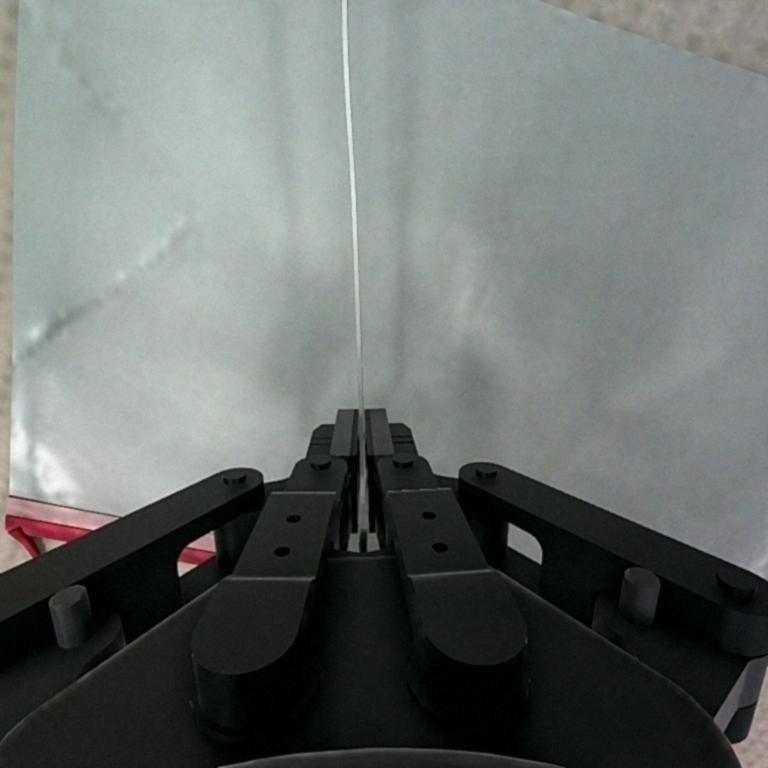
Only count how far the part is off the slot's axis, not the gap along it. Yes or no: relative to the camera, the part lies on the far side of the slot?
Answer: No

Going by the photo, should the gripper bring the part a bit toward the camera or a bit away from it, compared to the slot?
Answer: A bit away from the camera, 2.6 mm.

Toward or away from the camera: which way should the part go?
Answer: Away from the camera
